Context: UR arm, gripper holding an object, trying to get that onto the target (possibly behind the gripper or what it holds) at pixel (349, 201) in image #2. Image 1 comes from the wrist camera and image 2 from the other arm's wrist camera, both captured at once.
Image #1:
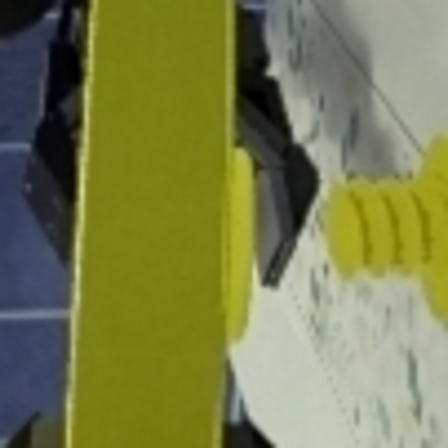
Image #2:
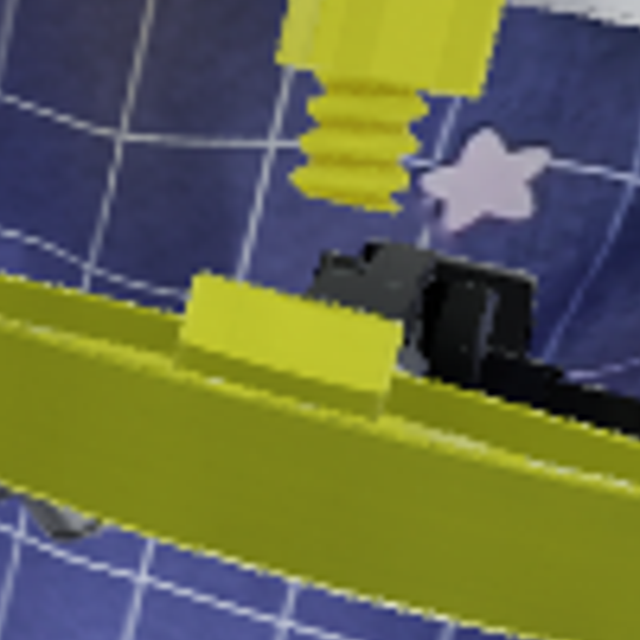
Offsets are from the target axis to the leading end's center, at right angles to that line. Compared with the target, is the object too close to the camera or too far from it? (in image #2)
Too close
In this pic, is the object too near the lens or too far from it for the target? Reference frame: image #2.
Too near
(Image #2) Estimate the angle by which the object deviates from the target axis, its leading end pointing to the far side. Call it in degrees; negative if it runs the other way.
8
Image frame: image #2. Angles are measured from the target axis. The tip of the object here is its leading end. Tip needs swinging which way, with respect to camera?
Toward the camera.
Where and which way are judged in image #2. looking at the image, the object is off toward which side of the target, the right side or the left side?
the left side
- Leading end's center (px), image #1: (243, 245)
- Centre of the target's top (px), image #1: (338, 230)
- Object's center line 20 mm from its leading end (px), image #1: (151, 241)
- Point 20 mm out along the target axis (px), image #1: (249, 232)
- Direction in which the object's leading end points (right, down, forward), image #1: [1.00, 0.05, 0.07]
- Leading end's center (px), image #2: (298, 297)
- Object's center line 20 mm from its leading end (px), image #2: (273, 395)
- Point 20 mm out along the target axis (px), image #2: (325, 300)
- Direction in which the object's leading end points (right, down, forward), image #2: [0.24, -0.97, -0.03]
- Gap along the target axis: 20.3 mm
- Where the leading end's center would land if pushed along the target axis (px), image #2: (322, 196)
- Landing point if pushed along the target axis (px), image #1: (332, 242)
